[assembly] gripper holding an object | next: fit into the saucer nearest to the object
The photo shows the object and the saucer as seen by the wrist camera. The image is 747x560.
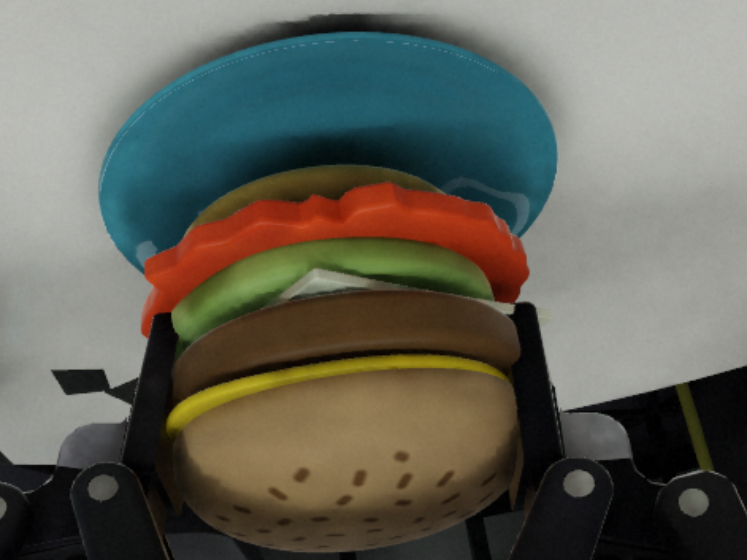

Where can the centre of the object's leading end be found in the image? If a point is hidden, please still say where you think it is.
(322, 242)
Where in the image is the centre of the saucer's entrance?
(336, 207)
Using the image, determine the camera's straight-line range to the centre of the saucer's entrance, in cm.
17.2 cm
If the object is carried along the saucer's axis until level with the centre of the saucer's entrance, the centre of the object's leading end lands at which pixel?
(320, 230)
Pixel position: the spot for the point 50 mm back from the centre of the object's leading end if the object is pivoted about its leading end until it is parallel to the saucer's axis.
(350, 460)
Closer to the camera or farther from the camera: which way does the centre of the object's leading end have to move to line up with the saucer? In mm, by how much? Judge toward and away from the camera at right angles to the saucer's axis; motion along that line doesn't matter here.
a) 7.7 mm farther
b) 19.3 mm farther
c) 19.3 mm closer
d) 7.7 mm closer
d
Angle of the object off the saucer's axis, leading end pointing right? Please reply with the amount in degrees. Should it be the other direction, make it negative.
+0.2
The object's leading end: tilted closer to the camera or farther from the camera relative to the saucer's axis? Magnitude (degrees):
Closer, 0.8°
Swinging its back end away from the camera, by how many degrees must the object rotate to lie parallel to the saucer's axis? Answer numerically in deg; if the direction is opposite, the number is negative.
-0.8
